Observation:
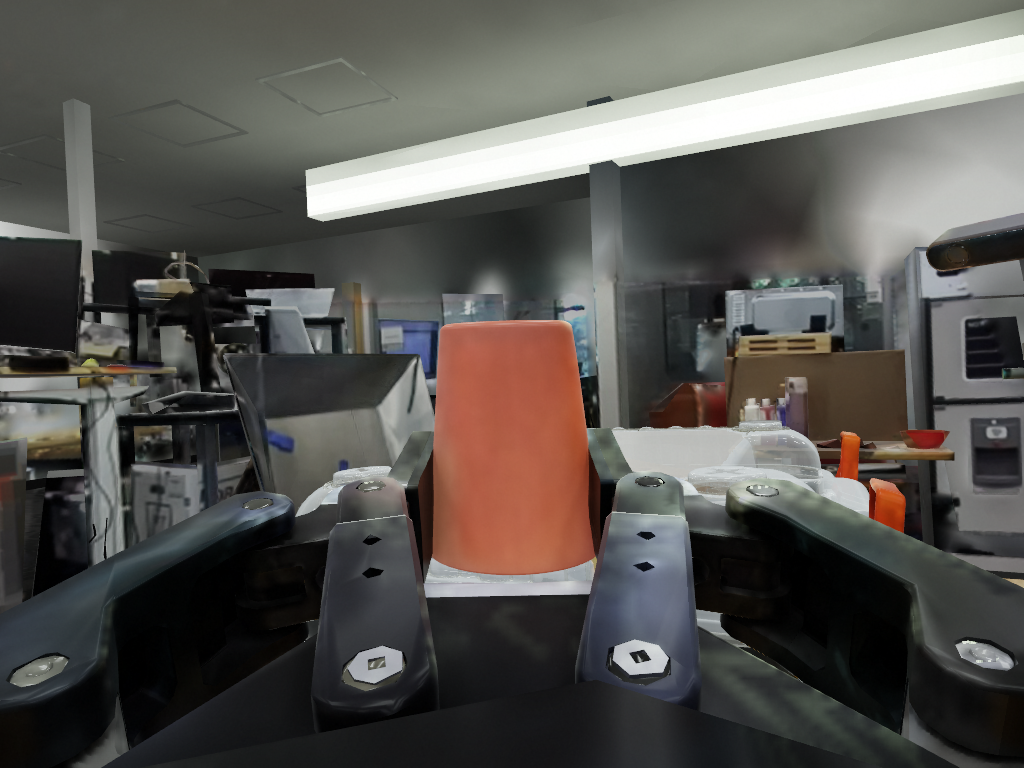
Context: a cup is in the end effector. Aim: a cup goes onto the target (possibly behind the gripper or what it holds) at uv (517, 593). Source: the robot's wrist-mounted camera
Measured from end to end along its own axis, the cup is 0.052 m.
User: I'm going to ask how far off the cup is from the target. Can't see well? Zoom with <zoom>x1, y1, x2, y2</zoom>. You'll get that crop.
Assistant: <zoom>280, 220, 700, 640</zoom>
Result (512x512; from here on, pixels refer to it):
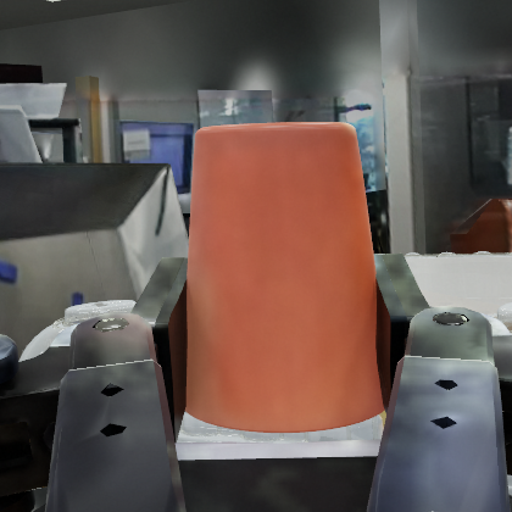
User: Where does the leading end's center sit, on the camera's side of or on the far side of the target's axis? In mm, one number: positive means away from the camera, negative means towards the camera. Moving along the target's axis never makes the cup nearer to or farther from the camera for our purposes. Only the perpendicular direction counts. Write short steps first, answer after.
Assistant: Leading end at (285, 398), target at (289, 455)
Gap along the axis ≈ 10.2 mm
Pushed straight on, it lands at (288, 451)
Its miss has a component of 4.2 px away from the camera
Scale that way ≈ 1.75 px/mm
Offset = 4.2 / 1.75 = 2.4 mm
=> 2.4
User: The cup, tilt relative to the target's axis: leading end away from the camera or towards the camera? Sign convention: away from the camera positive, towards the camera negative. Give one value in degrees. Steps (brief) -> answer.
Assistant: If it were straight, the cup would be seen about 75° from end-on
It's seen about 72° from end-on
Its back end leans 75 - 72 = 3° towards the camera, so its leading end points away from the camera
=> 3
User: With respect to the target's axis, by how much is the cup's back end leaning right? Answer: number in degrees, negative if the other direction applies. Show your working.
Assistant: Leading end at (285, 398)
50 mm back along its center line: (275, 137)
If it were straight, that would be at (274, 138)
The difference has a component of 1.1 px right
At about 5.27 px/mm, that's 1.1 / 5.27 = 0.2 mm
Its back end leans asin(0.2 / 50) = 0° that way
=> 0
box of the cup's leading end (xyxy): [180, 368, 392, 437]
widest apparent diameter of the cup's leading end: 212 px
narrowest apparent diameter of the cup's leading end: 68 px
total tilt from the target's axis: 3°
